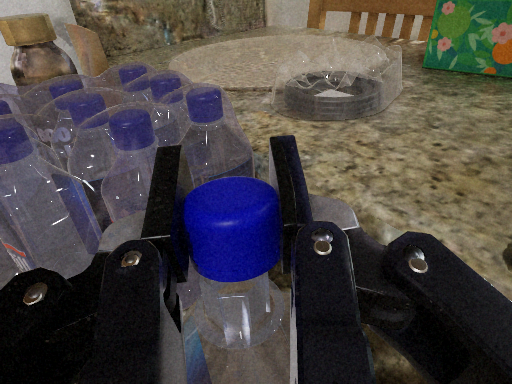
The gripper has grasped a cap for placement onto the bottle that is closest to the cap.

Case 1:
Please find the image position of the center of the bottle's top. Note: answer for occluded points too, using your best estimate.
(234, 269)
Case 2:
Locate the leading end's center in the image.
(236, 250)
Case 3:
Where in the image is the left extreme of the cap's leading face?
(190, 258)
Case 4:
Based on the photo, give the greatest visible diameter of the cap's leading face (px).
93 px
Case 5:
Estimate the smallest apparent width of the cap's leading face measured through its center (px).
57 px
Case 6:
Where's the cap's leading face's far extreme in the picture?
(233, 225)
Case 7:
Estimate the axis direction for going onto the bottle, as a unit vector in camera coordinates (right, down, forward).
[0.06, 0.82, 0.57]
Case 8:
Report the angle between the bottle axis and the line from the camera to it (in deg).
43°
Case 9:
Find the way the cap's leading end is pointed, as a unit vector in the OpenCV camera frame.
[0.09, 0.88, 0.46]
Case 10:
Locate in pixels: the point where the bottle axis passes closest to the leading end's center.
(231, 251)
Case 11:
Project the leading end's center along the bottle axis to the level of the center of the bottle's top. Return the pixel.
(239, 268)
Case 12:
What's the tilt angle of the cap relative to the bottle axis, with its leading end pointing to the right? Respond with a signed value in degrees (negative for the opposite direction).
+1
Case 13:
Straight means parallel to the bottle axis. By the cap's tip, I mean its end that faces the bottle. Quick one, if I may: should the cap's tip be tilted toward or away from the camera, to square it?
Away
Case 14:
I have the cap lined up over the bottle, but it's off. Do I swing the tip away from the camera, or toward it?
Away from the camera.
